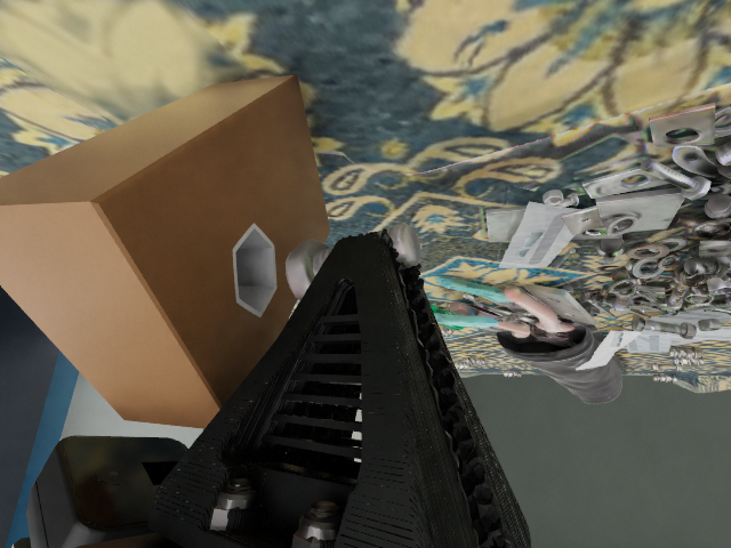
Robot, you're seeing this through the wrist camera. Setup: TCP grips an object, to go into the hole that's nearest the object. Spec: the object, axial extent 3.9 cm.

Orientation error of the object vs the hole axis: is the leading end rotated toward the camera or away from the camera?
away

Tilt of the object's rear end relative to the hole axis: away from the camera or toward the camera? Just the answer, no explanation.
toward
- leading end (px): x=305, y=276
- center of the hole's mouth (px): x=257, y=271
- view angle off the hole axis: 61°
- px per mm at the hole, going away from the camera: 1.5
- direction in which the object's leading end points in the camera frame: [-0.84, 0.24, 0.50]
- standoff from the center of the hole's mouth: 17 mm
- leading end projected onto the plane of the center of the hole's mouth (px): x=258, y=275
